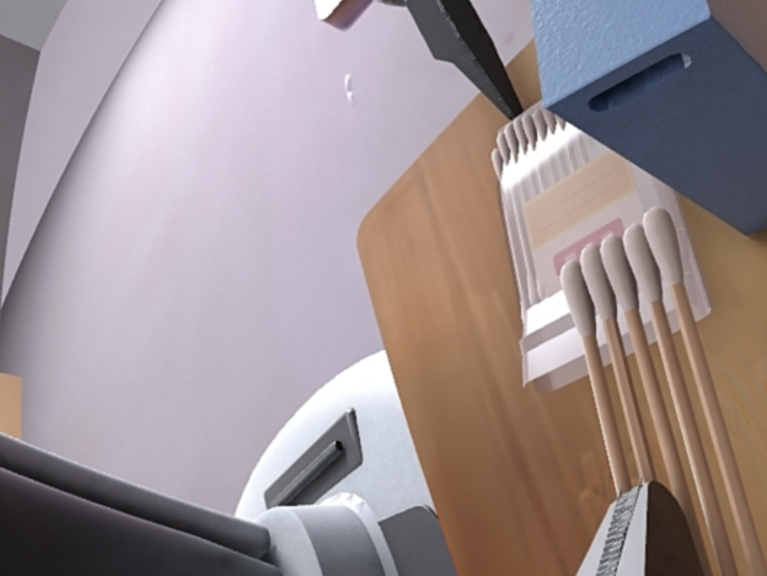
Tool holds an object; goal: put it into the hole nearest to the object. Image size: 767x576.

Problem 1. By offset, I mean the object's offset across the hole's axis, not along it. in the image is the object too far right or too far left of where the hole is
too far left

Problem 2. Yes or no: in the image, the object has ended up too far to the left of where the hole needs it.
Yes

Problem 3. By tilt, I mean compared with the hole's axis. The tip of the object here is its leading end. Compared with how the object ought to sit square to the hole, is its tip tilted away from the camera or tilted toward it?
Away from the camera

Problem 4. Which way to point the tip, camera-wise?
Toward the camera.

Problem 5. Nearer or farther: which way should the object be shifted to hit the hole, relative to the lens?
Farther

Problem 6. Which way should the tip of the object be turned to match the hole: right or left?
Right

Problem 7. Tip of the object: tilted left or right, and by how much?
Left by 4.1°
